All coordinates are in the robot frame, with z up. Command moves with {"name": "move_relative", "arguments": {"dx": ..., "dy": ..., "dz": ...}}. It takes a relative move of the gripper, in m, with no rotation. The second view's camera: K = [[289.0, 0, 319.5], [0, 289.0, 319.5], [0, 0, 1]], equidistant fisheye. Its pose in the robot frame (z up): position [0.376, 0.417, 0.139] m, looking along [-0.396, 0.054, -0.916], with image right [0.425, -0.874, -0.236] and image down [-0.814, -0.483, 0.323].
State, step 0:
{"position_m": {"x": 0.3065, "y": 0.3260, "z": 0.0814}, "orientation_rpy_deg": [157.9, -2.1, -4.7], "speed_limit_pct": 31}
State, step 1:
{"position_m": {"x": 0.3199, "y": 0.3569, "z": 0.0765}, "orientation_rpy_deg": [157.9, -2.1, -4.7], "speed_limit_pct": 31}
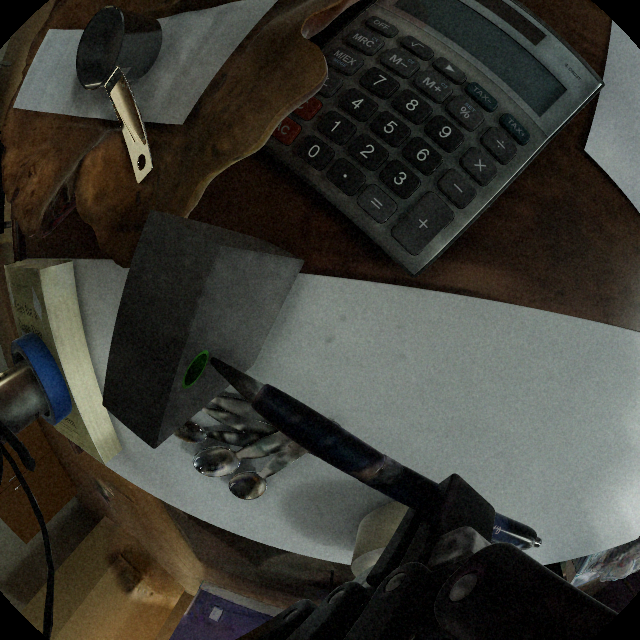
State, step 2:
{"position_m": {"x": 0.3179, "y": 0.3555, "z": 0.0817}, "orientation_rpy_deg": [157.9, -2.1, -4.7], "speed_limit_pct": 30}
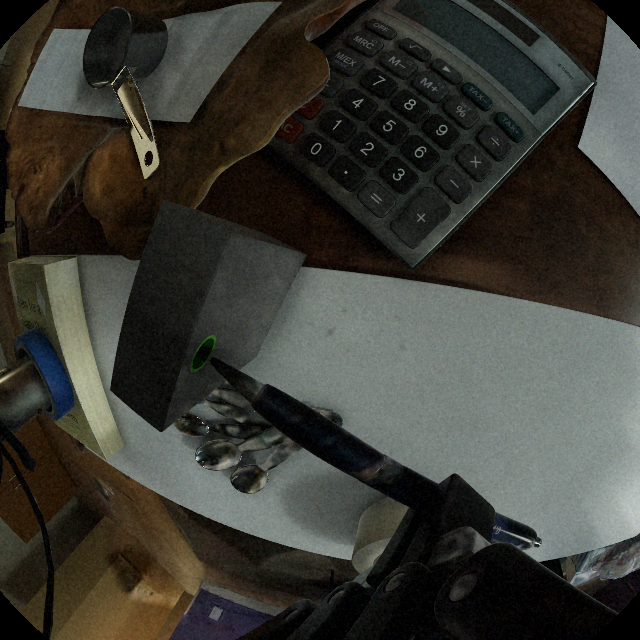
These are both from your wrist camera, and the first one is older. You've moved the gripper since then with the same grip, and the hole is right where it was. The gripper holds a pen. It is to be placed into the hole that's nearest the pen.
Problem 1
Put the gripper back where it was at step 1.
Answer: {"name": "move_relative", "arguments": {"dx": 0.0020, "dy": 0.0014, "dz": -0.0052}}
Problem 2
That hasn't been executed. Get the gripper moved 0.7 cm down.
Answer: {"name": "move_relative", "arguments": {"dx": 0.0000, "dy": 0.0000, "dz": -0.0070}}
